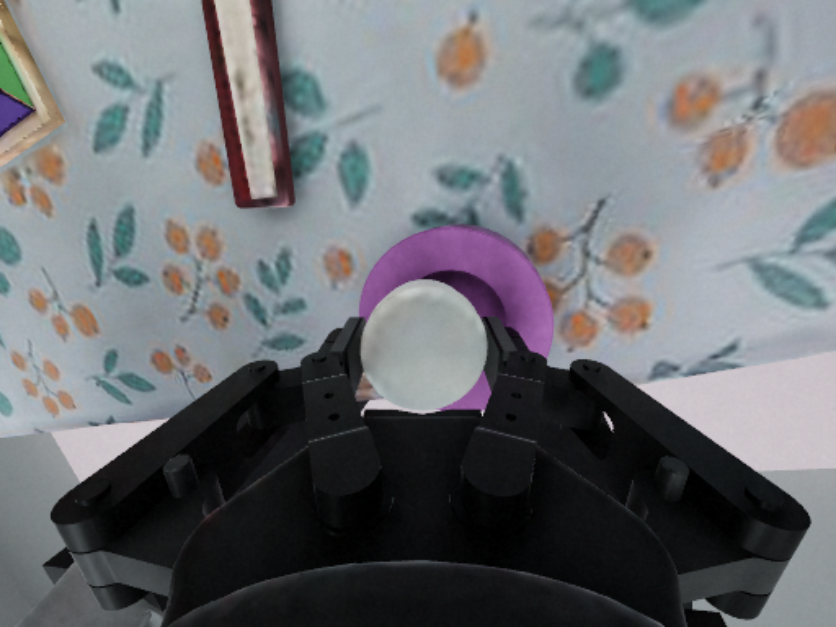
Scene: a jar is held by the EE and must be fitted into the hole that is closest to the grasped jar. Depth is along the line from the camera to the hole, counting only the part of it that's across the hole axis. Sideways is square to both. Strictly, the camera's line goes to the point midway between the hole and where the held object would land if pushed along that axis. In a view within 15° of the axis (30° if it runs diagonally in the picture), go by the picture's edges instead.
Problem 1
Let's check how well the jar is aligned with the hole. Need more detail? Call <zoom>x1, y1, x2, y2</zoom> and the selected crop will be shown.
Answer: <zoom>260, 180, 530, 450</zoom>
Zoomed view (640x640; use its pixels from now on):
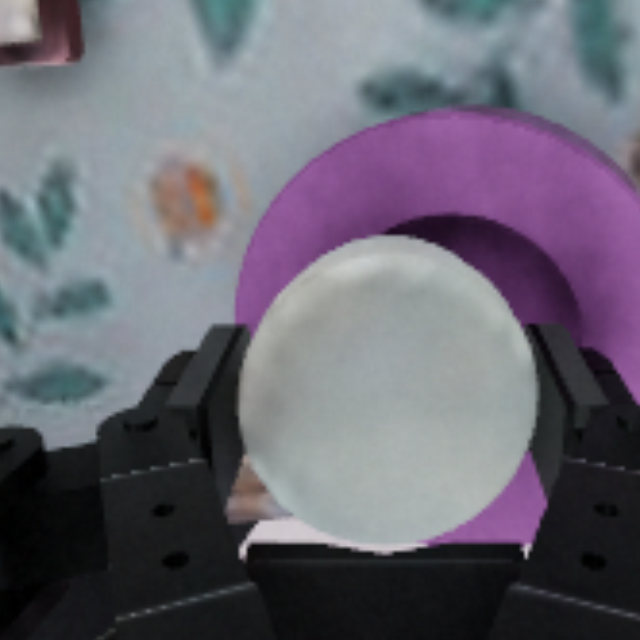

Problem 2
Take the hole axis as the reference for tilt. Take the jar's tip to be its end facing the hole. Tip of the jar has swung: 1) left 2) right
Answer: 1

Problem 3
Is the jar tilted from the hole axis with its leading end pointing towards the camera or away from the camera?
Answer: Away

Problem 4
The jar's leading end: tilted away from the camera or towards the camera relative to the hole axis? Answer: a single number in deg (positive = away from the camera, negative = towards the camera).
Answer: 6

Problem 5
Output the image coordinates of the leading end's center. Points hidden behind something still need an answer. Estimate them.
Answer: (386, 355)

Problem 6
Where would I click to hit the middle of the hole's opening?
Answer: (448, 350)

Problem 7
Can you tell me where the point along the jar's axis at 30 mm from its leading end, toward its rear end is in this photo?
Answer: (384, 411)

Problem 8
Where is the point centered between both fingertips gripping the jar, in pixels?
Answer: (387, 376)

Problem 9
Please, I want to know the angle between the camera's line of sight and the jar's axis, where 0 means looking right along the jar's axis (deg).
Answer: 19°

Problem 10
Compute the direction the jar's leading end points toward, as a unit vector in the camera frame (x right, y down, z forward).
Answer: [0.03, -0.28, 0.96]

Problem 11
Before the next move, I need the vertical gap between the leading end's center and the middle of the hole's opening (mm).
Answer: 7 mm

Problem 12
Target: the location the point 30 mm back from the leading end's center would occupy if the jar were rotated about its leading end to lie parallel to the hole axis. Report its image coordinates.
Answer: (348, 411)

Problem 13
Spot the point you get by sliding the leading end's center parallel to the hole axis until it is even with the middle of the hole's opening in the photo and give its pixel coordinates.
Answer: (393, 344)
